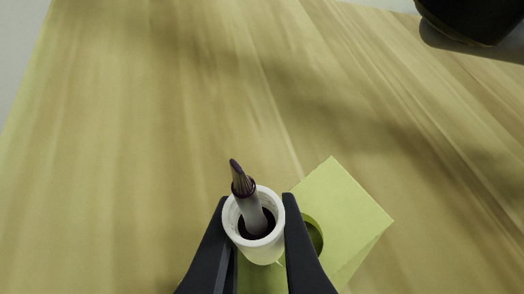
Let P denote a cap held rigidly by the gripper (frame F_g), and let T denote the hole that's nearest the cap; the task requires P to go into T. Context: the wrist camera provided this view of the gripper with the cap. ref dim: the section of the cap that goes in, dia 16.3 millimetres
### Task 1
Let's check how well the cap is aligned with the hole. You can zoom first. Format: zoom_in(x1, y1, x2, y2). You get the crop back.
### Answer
zoom_in(200, 94, 400, 294)
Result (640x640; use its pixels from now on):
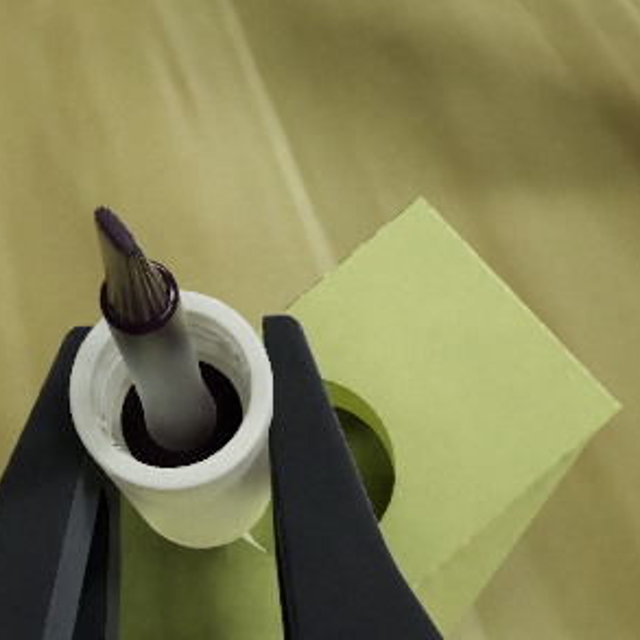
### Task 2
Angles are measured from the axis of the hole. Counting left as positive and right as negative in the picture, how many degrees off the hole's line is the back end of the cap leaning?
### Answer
-3.9°
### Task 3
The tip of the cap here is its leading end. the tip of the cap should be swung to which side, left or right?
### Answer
right
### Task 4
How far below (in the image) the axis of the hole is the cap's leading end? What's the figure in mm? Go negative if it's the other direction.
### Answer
1
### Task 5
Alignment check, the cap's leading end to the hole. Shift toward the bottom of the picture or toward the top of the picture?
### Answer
Up
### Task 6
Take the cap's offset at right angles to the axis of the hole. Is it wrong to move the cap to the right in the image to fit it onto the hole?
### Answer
No
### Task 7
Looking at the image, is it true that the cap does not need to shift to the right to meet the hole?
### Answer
No
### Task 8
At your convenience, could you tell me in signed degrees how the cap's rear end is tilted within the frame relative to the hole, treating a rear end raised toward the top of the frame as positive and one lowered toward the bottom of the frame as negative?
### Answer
+4.4°
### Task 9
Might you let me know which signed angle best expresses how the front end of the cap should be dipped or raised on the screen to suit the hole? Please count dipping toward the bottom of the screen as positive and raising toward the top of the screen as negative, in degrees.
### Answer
-4.4°
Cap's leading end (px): [202, 475]
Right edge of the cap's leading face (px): [274, 475]
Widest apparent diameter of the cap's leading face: 144 px
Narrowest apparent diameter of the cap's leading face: 141 px
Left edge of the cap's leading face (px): [131, 475]
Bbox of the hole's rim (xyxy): [214, 377, 395, 560]
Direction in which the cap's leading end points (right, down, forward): [0.07, 0.39, 0.92]
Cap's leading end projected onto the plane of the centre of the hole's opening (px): [206, 477]
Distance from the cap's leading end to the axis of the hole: 11 mm
